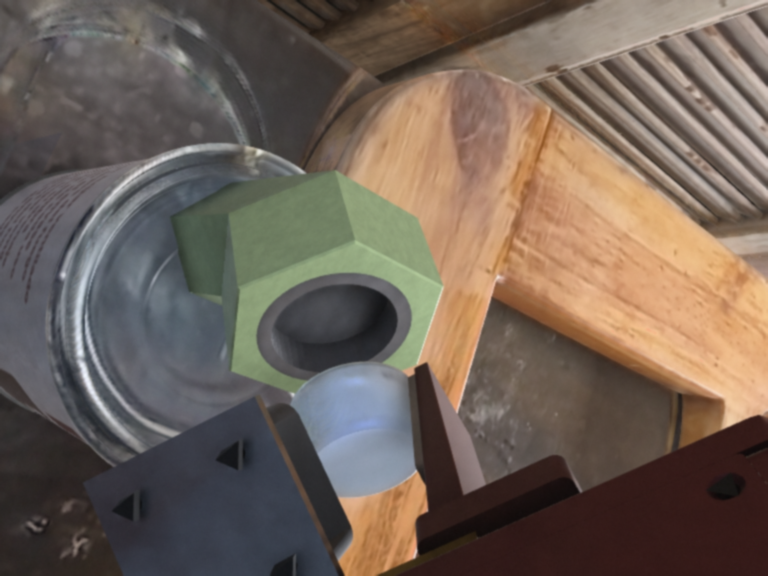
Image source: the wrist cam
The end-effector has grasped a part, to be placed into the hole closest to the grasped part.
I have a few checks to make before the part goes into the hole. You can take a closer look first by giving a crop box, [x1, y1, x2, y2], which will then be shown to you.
[100, 236, 440, 576]
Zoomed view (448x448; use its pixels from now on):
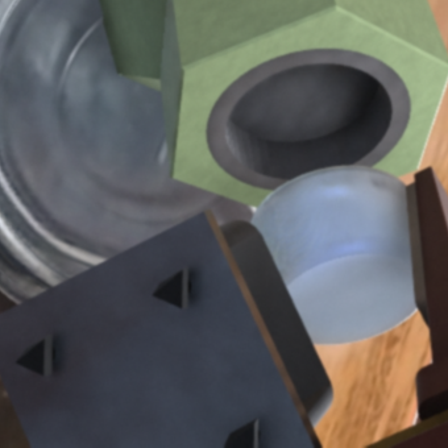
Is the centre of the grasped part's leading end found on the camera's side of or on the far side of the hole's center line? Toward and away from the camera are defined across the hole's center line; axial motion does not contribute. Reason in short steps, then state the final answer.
Leading end at [332, 221], hole at [310, 124]
Gap along the axis ≈ 19.9 mm
Pushed straight in, it lands at [314, 142]
Its miss has a component of 18.4 px away from the camera
Scale that way ≈ 3.37 px/mm
Offset = 18.4 / 3.37 = 5.5 mm
Final answer: Far side
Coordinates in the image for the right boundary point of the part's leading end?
[414, 202]
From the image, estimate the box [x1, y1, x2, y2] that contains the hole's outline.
[226, 63, 392, 179]
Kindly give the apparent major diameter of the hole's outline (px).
169 px
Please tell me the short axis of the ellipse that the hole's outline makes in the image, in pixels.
112 px
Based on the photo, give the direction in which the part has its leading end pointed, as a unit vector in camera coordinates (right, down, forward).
[-0.21, -0.68, 0.70]
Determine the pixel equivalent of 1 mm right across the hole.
5.2
